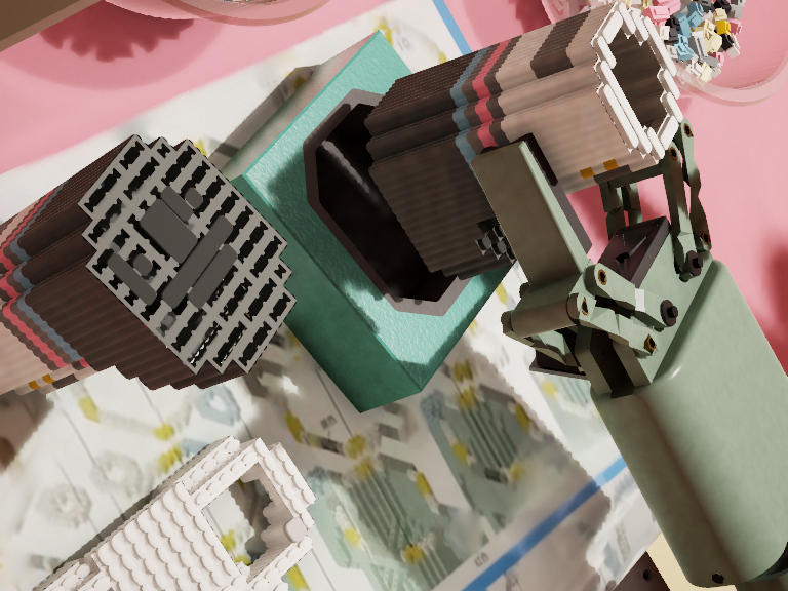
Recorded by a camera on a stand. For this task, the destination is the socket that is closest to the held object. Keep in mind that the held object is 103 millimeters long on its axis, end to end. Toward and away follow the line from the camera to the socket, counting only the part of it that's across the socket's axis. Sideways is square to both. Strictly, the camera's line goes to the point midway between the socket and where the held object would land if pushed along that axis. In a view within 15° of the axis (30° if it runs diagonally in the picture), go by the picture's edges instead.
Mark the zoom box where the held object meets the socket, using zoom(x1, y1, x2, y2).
zoom(210, 0, 690, 480)
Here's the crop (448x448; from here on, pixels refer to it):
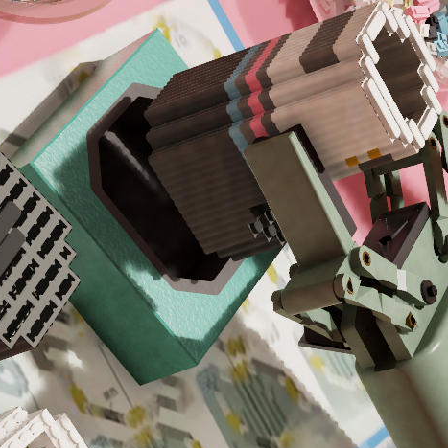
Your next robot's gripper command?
Swing the held object's back end 6° toward the top of the picture and 11° nearer to the camera, pivoting on its leading end. Shift the held object 3 mm toward the bottom of the picture and 3 mm nearer to the camera. Then guide it straight in.
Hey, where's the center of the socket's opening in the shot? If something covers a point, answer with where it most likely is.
(175, 188)
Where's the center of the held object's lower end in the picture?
(204, 168)
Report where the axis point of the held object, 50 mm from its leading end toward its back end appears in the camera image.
(302, 135)
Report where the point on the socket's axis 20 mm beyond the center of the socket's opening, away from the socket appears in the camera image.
(205, 174)
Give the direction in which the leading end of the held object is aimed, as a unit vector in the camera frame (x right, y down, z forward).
[-0.78, 0.23, 0.58]
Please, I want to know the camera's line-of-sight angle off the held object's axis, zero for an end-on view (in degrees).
57°
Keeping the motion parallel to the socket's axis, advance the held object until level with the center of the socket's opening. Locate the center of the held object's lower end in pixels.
(176, 181)
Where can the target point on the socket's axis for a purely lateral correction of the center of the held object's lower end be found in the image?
(203, 175)
